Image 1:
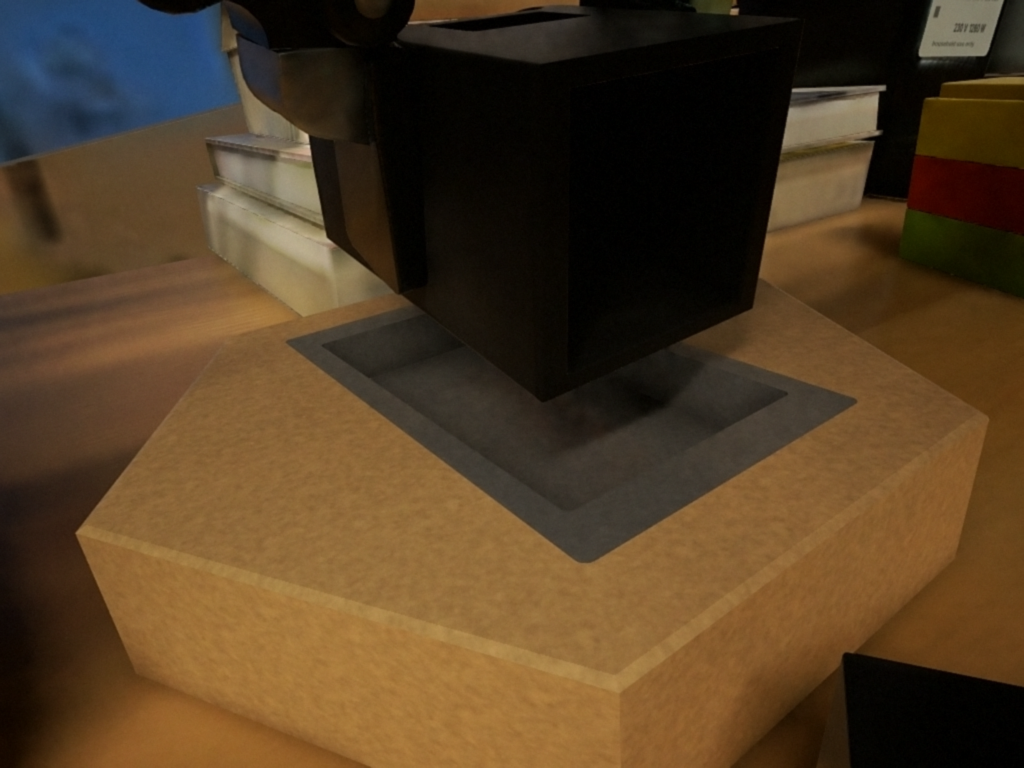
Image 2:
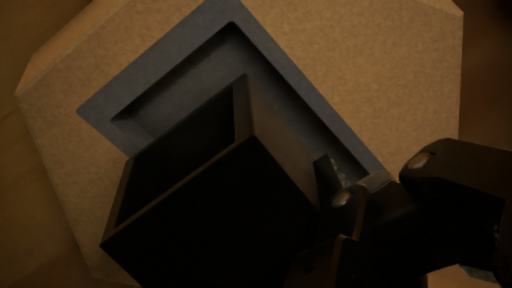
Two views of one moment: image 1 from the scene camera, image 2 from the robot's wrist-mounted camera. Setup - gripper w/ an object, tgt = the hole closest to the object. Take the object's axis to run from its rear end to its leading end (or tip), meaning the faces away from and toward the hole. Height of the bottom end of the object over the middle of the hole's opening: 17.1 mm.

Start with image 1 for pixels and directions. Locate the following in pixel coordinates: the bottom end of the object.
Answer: (510, 268)
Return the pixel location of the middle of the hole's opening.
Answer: (520, 365)
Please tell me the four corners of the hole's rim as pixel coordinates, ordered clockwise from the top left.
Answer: (319, 344), (497, 292), (792, 393), (566, 513)
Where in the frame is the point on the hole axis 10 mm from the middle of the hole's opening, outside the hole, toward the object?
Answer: (516, 316)
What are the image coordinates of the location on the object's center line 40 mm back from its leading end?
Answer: (497, 40)
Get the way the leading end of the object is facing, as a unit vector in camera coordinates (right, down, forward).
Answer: [0.05, 0.83, 0.55]
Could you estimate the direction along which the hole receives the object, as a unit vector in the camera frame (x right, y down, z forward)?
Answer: [0.08, 0.90, 0.42]
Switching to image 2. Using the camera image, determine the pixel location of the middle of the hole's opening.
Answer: (258, 160)
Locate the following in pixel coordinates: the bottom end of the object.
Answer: (267, 213)
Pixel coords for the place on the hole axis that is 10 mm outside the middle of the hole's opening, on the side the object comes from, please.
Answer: (261, 178)
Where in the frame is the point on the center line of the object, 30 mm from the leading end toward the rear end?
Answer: (276, 272)
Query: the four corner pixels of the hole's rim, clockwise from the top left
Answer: (107, 119), (232, 19), (389, 195), (277, 266)
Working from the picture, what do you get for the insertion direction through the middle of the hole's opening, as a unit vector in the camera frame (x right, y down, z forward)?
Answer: [-0.10, -0.55, 0.83]
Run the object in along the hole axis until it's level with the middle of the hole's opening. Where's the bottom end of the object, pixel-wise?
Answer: (261, 180)
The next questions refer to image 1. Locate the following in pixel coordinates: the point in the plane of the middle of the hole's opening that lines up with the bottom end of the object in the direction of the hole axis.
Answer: (517, 349)
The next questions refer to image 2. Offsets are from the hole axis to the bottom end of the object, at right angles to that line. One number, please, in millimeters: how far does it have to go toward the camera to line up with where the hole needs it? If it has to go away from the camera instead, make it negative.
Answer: +8.2 mm
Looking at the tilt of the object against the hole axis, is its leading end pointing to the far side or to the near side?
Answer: far side
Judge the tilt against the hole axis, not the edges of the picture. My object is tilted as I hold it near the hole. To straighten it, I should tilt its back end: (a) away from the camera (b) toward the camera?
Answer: a
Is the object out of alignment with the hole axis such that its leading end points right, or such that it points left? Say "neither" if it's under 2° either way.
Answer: neither
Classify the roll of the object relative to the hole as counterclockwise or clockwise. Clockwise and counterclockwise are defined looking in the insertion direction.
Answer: clockwise
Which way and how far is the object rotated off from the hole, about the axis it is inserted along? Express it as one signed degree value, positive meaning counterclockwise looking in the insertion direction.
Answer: -2.7°
